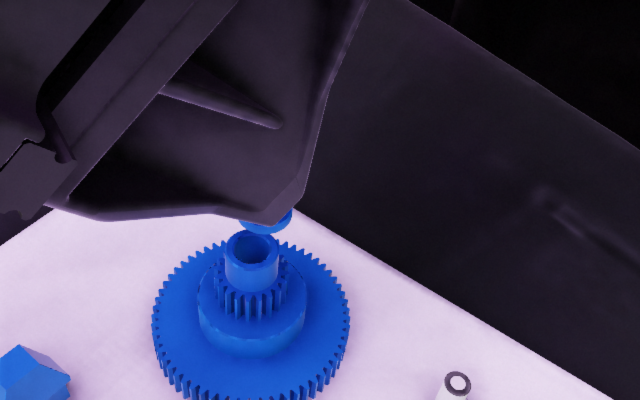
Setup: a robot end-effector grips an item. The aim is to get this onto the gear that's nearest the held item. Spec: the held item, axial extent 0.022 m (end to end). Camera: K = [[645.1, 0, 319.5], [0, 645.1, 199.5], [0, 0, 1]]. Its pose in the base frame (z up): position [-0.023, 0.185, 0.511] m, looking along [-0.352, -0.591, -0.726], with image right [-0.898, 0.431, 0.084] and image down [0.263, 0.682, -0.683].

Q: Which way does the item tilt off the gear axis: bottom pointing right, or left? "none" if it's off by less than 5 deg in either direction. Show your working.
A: Bottom at (264, 214)
10 mm back along its center line: (265, 188)
If it were straight, that would be at (265, 187)
The difference has a component of 0.3 px right
At about 4.0 px/mm, that's 0.3 / 4.0 = 0.1 mm
Its top leans asin(0.1 / 10) = 1° that way, so its bottom points left
Answer: none
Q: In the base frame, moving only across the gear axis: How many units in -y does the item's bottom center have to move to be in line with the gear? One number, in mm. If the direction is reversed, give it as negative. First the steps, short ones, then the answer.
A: Move right ≈ -3.1 mm, along [-0.92, 0.39, 0.00]
Move away from the camera ≈ 1.2 mm, along [-0.39, -0.92, 0.00]
y: -3.1 × 0.39 + 1.2 × -0.92 = -2.3 mm
Answer: 2.3
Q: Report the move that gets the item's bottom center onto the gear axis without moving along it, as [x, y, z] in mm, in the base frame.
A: [2.4, -2.3, 0.0]
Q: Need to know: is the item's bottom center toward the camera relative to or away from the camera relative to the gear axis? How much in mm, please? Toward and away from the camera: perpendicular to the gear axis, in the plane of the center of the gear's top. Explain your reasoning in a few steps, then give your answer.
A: Bottom at (264, 214), gear at (252, 248)
Gap along the axis ≈ 15.8 mm
Pushed straight on, it lands at (263, 251)
Its miss has a component of 3.3 px toward the camera
Scale that way ≈ 2.8 px/mm
Offset = 3.3 / 2.8 = 1.2 mm
Answer: 1.2 mm toward
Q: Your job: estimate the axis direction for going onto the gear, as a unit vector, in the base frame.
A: [0.00, 0.00, -1.00]
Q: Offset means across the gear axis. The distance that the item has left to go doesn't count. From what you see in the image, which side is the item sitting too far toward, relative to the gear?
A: The right
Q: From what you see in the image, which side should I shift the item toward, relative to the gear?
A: The left
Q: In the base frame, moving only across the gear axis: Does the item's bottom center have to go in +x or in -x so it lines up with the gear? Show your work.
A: Move right ≈ -3.1 mm, along [-0.92, 0.39, 0.00]
Move away from the camera ≈ 1.2 mm, along [-0.39, -0.92, 0.00]
x: -3.1 × -0.92 + 1.2 × -0.39 = 2.4 mm
Answer: +x
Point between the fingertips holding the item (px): (271, 186)
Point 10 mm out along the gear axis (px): (252, 225)
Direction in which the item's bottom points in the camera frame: [-0.09, 0.67, 0.74]
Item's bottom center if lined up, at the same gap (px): (252, 210)
